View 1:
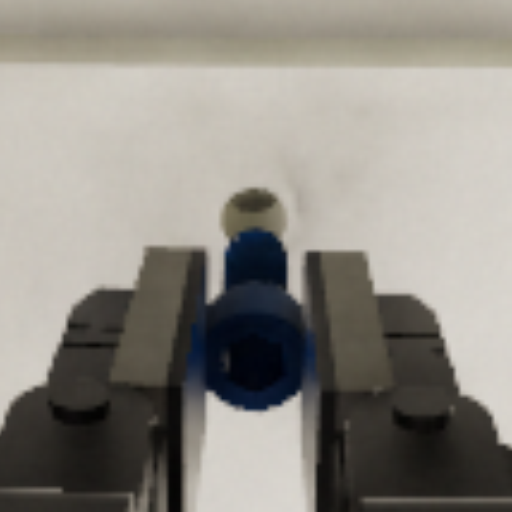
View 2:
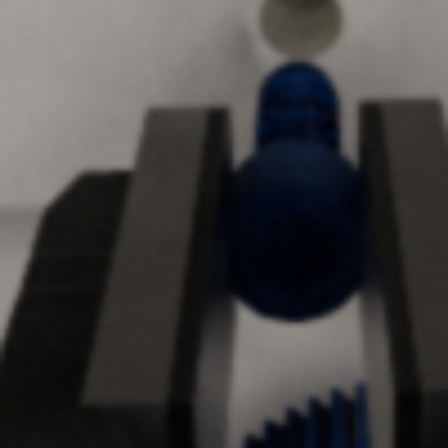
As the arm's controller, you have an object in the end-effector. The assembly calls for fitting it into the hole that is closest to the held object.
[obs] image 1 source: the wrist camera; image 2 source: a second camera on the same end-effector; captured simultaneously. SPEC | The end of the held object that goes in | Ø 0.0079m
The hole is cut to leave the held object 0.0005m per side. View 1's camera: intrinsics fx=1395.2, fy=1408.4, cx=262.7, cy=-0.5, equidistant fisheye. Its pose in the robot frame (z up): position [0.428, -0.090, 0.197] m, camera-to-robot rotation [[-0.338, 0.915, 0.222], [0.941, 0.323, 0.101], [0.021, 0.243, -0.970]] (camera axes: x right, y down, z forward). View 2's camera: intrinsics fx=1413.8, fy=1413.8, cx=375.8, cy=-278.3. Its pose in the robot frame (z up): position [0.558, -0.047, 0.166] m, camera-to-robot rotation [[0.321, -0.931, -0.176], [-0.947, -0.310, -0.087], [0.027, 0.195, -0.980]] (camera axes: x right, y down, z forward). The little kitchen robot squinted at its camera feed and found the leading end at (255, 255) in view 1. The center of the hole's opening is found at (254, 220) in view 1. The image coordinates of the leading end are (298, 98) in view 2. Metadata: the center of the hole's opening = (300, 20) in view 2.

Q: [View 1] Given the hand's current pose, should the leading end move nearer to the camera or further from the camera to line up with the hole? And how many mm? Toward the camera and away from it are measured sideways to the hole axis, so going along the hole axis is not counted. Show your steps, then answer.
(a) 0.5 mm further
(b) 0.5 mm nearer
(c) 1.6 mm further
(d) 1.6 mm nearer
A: View 1: leading end at (255, 255), hole at (254, 220)
View 2: leading end at (298, 98), hole at (300, 20)
Let g be the gap along the axis, d the offset away from view 1's camera, and s the offset to the right in view 1
s ≈ 0.0 mm
In view 1 it looks 4.5 mm out along the axis: 0.39 g + 0.92 d = 4.5
In view 2 it looks 7.5 mm out along the axis: 0.39 g - 0.91 d + 0.11 s = 7.5
Solving: g = 15.4 mm, d = -1.6 mm
So: c
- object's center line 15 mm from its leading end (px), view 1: (254, 309)
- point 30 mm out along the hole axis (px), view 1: (258, 320)
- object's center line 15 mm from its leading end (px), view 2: (297, 174)
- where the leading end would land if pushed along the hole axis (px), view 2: (302, 34)
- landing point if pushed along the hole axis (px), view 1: (253, 208)
